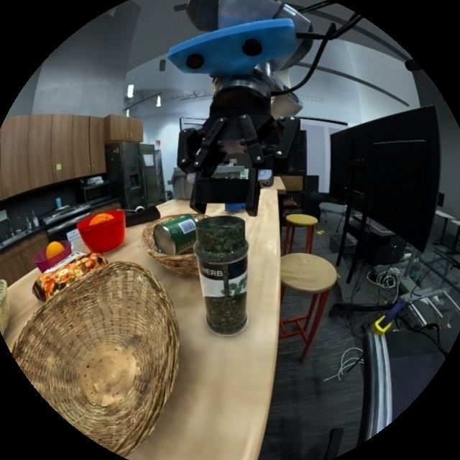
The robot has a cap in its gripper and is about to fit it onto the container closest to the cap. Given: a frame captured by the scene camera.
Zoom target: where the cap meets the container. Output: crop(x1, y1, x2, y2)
crop(170, 160, 270, 260)
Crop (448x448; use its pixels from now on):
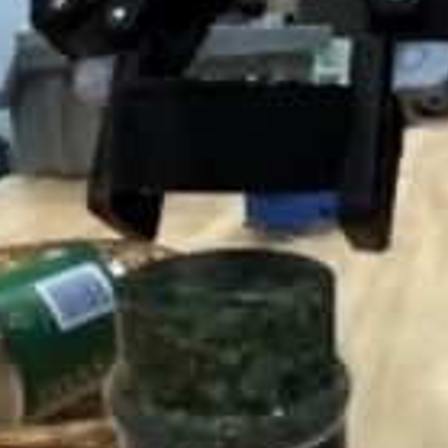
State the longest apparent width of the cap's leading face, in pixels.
253 px
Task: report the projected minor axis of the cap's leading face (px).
15 px
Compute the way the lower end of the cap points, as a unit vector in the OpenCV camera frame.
[-0.01, 0.98, 0.22]
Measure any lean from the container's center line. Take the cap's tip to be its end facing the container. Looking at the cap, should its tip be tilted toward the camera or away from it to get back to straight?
away
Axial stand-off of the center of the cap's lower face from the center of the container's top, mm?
15 mm
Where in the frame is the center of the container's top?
(223, 279)
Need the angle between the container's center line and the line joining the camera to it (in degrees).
71.6°
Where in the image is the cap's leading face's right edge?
(360, 187)
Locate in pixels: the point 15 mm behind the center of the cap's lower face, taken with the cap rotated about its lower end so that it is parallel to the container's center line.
(231, 109)
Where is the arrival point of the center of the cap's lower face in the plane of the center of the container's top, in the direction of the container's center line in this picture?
(238, 256)
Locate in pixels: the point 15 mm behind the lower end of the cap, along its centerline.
(235, 109)
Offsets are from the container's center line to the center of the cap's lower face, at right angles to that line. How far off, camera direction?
14 mm too far from the camera.
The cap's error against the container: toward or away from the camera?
Away
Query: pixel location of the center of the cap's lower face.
(235, 185)
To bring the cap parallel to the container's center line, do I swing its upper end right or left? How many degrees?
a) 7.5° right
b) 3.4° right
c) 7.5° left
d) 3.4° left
d
